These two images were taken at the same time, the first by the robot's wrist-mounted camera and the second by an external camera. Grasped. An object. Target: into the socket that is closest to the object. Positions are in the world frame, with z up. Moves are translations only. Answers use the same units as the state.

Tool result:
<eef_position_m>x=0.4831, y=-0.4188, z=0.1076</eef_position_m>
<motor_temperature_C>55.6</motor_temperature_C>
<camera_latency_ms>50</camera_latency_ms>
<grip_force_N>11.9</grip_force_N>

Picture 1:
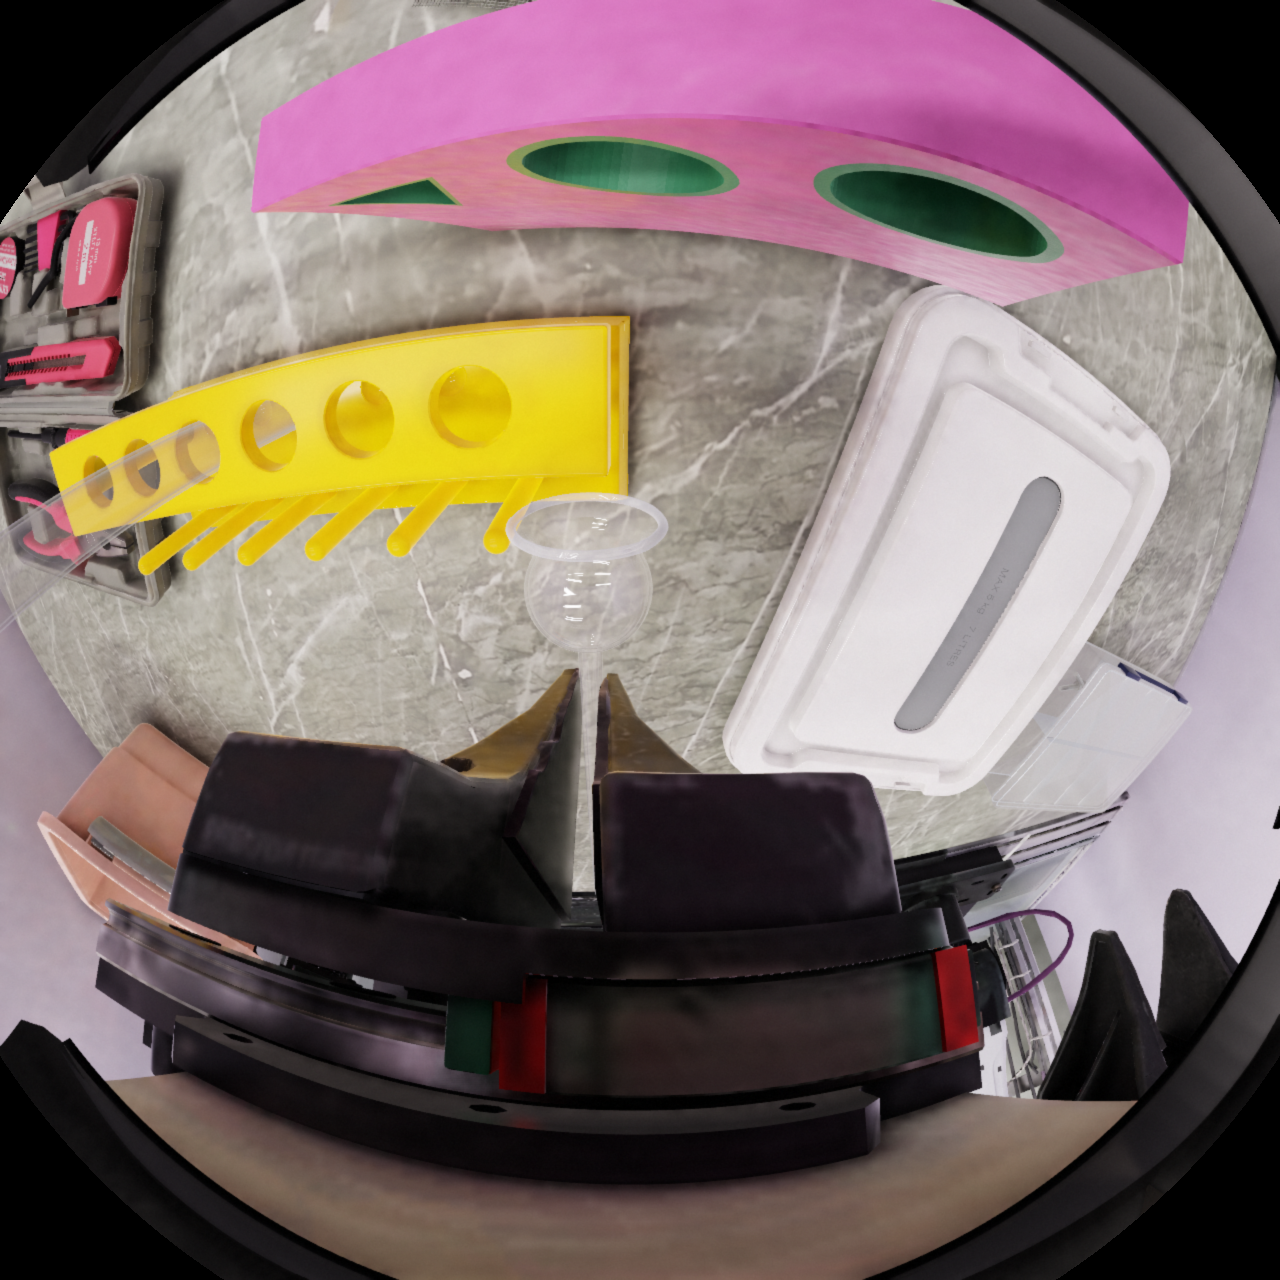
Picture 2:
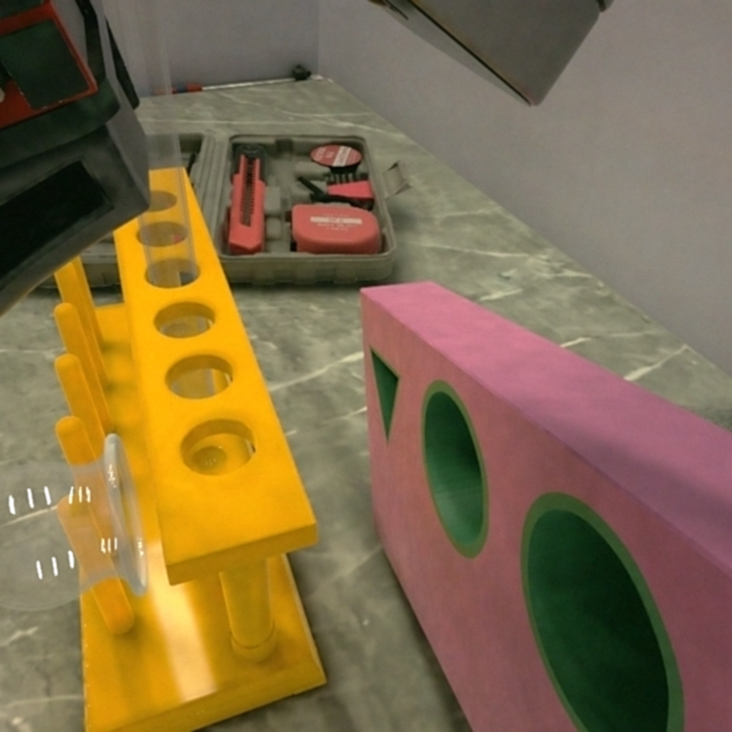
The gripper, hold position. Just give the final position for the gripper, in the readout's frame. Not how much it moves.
x=0.4831, y=-0.4188, z=0.1076
